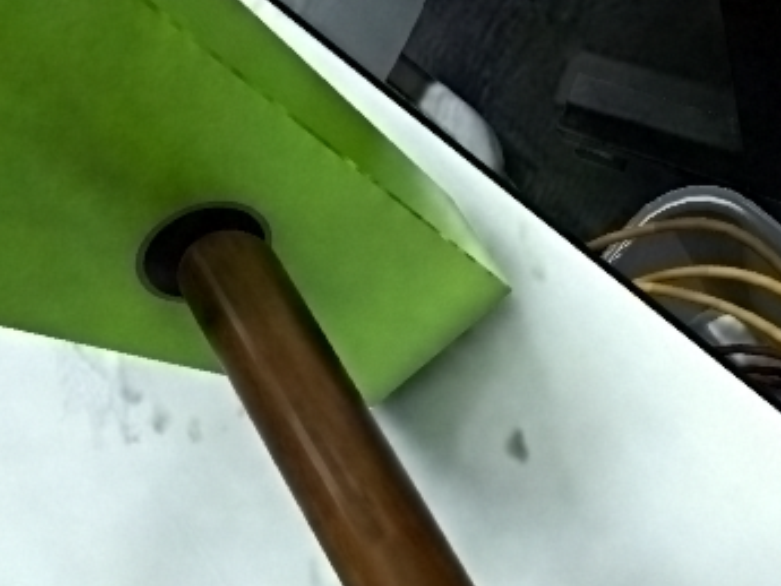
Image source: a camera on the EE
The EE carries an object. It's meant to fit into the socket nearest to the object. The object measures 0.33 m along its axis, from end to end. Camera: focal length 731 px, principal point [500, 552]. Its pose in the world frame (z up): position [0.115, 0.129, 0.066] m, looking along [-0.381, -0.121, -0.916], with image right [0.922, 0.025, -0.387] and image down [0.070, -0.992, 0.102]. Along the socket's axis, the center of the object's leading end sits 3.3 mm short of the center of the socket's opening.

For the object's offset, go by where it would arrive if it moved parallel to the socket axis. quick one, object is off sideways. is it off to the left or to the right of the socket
to the right
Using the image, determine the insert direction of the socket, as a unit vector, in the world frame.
[-0.59, 0.80, 0.00]
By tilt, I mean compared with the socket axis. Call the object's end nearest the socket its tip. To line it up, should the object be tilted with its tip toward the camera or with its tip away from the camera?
Tilt it 13° with its tip toward the camera.
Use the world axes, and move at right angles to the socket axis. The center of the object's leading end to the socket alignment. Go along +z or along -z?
+z
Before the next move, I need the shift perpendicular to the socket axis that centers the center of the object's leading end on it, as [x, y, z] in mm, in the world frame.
[-1.1, -0.8, 0.8]
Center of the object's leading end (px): [225, 266]
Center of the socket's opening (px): [207, 255]
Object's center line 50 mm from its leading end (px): [361, 501]
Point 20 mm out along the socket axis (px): [266, 354]
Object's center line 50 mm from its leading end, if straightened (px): [381, 523]
